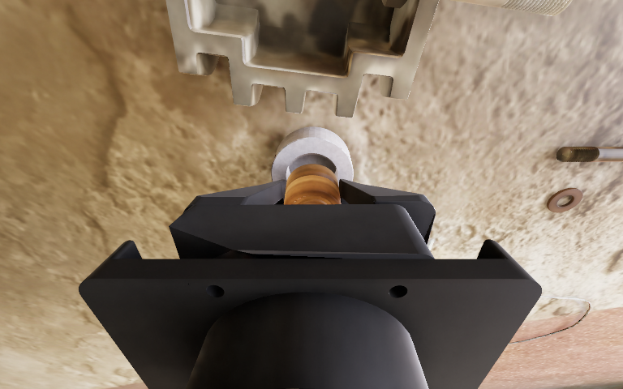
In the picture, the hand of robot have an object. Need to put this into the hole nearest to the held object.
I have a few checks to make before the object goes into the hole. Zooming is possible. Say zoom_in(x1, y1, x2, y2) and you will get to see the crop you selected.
zoom_in(240, 140, 350, 250)
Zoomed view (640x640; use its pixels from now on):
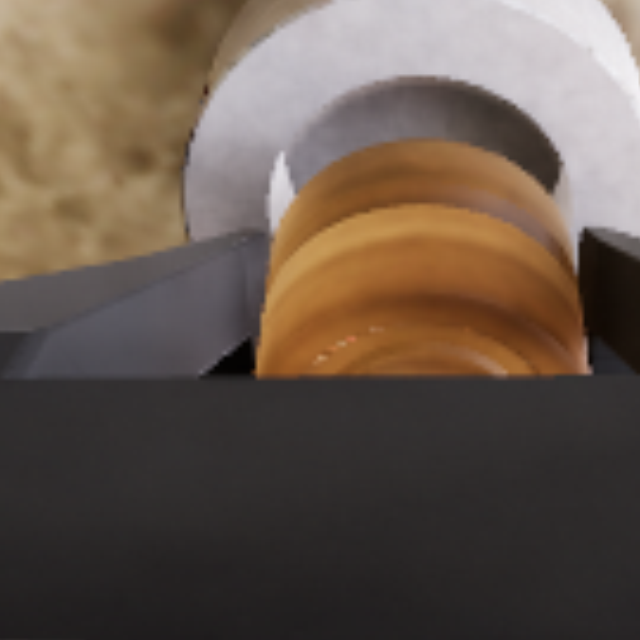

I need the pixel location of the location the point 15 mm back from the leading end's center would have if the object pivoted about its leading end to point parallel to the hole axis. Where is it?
(419, 334)

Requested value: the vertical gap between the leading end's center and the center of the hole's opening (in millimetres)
6 mm

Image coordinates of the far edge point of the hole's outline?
(416, 339)

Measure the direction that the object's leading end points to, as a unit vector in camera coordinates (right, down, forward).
[0.00, -0.66, 0.76]

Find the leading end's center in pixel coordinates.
(422, 257)

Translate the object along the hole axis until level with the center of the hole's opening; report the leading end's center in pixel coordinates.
(423, 230)

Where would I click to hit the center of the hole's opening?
(420, 215)

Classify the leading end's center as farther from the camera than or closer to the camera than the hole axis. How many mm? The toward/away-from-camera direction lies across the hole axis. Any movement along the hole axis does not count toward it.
Farther, 2 mm

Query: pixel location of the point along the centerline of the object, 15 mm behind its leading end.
(422, 347)

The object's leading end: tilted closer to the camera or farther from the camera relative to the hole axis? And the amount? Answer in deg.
Closer, 7°

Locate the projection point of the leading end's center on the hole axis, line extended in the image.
(419, 242)

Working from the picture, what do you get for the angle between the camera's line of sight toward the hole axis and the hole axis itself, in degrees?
30°
